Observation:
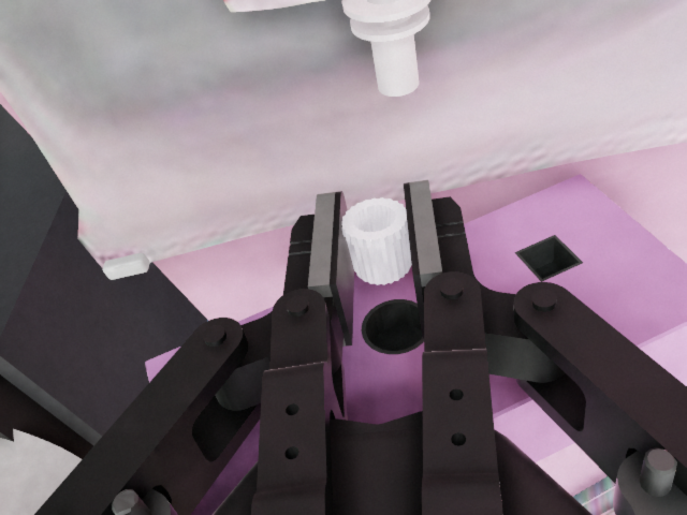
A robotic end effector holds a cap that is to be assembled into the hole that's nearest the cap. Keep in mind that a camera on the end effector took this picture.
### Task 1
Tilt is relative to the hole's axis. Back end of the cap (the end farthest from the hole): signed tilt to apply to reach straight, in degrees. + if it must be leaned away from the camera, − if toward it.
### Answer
-3.7°

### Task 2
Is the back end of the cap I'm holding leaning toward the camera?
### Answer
No.

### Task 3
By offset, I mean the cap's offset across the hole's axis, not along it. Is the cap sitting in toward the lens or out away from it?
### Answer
out
